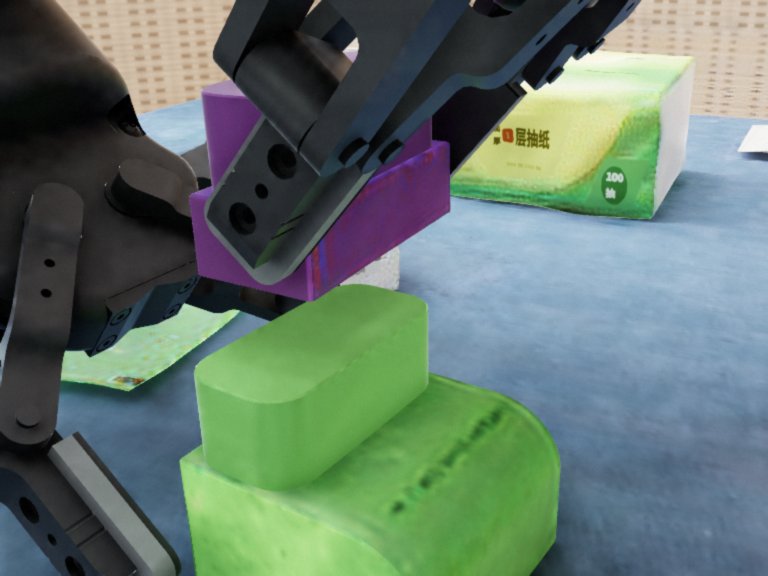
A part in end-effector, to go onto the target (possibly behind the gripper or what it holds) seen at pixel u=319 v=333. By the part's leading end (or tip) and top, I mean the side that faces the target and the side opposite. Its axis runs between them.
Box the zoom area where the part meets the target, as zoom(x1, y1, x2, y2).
zoom(140, 140, 550, 550)
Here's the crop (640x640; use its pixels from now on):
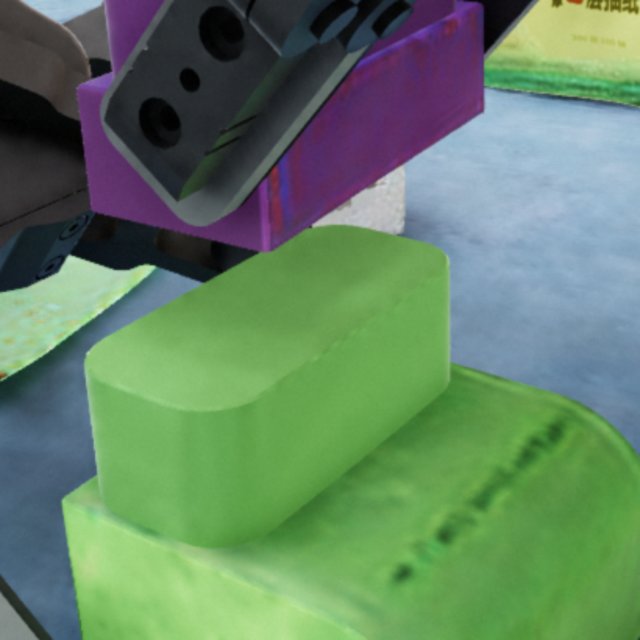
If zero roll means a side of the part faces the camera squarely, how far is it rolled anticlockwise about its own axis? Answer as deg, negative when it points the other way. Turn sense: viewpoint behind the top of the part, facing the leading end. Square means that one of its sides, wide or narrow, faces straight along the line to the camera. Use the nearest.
-35
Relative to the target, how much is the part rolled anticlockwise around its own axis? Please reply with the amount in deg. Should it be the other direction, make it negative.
4
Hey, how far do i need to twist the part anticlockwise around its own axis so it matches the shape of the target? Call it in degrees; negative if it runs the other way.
-4
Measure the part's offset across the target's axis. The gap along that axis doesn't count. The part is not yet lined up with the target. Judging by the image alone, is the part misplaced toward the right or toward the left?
Toward the right
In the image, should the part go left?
Yes
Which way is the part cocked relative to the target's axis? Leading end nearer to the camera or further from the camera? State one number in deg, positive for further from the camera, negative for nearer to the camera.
1
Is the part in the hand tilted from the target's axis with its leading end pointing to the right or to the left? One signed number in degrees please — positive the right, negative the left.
0
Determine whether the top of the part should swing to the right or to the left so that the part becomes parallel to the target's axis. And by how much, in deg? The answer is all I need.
0°
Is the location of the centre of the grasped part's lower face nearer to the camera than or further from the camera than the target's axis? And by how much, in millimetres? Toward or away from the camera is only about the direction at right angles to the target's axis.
Further, 20 mm
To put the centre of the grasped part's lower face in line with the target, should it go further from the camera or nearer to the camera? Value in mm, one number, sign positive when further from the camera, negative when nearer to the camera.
-20
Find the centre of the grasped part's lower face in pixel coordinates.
(303, 161)
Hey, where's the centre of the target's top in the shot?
(280, 302)
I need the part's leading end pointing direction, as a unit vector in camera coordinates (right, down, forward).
[0.03, 0.92, 0.40]
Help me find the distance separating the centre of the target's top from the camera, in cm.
19.6 cm
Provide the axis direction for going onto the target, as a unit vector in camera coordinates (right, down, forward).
[0.02, 0.92, 0.39]
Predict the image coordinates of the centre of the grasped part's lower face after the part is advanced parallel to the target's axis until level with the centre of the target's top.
(307, 245)
